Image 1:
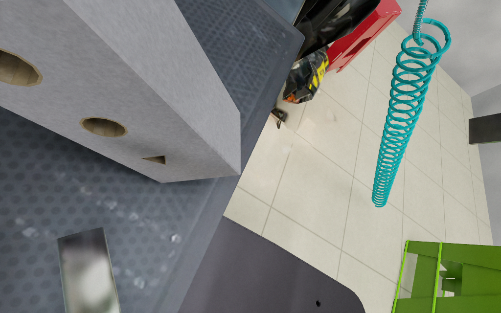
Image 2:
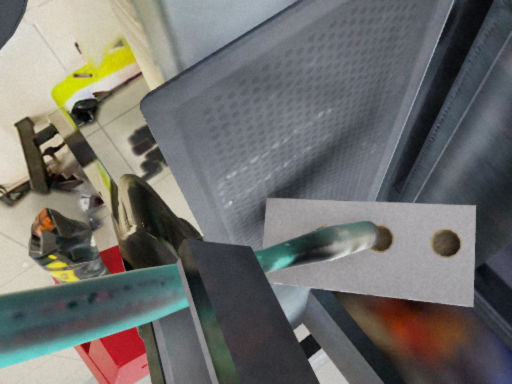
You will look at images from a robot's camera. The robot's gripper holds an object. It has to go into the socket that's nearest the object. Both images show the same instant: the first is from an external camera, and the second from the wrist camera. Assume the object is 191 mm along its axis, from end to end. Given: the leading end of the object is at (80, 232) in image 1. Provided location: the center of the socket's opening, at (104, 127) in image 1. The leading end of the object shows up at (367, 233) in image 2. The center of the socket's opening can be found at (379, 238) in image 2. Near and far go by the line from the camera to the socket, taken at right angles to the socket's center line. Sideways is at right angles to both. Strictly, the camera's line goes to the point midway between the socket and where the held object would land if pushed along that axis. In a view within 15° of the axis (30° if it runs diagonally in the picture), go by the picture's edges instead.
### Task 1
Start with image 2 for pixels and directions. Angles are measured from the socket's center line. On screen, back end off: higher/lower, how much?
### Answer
Lower, 9°
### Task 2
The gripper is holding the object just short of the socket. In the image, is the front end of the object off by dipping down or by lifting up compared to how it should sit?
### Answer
up
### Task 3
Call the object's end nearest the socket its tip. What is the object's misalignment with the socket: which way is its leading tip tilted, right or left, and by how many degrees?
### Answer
Right, 16 degrees
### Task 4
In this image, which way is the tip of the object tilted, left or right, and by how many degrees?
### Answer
Right, 16 degrees
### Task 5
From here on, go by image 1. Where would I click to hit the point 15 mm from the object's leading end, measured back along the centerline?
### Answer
(89, 290)
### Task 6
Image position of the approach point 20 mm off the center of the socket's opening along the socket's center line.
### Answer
(91, 189)
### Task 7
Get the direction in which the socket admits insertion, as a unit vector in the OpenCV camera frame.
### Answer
[-0.02, -0.93, 0.38]
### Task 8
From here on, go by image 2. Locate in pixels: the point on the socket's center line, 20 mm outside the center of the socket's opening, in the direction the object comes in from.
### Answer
(371, 236)
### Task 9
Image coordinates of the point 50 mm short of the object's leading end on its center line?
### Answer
(298, 250)
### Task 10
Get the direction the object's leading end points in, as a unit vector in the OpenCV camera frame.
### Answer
[0.63, -0.04, 0.77]
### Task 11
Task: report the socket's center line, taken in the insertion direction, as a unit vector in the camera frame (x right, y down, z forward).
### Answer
[0.40, 0.15, 0.90]
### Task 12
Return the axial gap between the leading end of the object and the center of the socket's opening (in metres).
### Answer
0.0320 m
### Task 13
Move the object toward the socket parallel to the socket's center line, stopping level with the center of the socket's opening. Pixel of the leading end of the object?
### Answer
(379, 238)
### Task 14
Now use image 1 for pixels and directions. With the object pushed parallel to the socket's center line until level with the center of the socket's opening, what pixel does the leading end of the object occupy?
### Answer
(103, 127)
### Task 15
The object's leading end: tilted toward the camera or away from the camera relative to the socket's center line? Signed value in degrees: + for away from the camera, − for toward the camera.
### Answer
-3
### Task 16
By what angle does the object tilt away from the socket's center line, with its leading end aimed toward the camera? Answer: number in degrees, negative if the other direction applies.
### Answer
3
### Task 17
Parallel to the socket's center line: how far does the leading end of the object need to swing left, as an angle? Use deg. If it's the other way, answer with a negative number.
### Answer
-18
